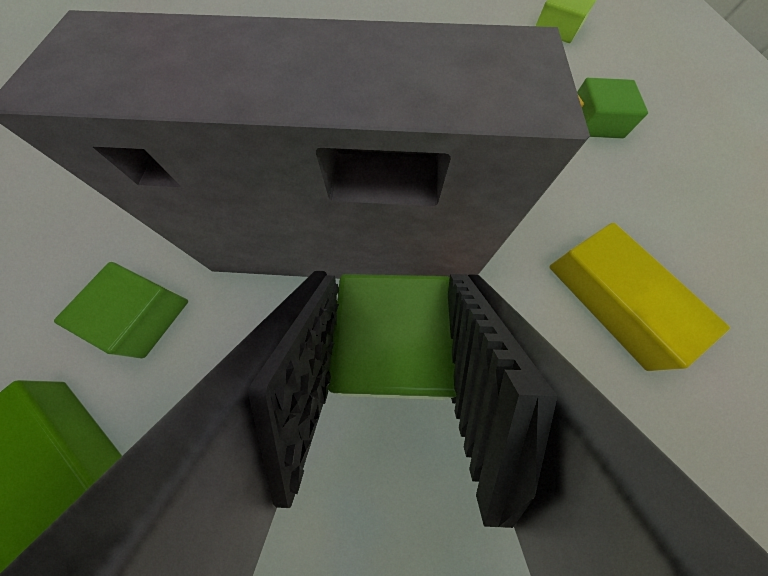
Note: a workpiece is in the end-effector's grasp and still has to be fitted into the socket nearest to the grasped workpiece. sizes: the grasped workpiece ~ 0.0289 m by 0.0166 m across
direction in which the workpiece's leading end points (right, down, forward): [0.03, -0.91, 0.42]
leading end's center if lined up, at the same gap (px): (377, 253)

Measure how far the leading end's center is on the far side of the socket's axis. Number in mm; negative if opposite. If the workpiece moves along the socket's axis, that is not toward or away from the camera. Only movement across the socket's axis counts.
19

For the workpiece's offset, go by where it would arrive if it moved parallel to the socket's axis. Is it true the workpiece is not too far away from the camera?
No
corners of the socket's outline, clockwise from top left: (314, 147), (452, 153), (437, 206), (329, 200)
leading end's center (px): (394, 286)
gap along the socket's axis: 20 mm
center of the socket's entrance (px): (382, 180)
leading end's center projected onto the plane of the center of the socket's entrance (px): (398, 226)

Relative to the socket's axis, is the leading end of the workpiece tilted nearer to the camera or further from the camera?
further

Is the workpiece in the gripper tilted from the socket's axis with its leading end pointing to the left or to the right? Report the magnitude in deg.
left, 2°

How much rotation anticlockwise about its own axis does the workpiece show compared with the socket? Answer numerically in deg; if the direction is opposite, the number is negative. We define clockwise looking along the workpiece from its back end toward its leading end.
1
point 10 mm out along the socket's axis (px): (380, 214)
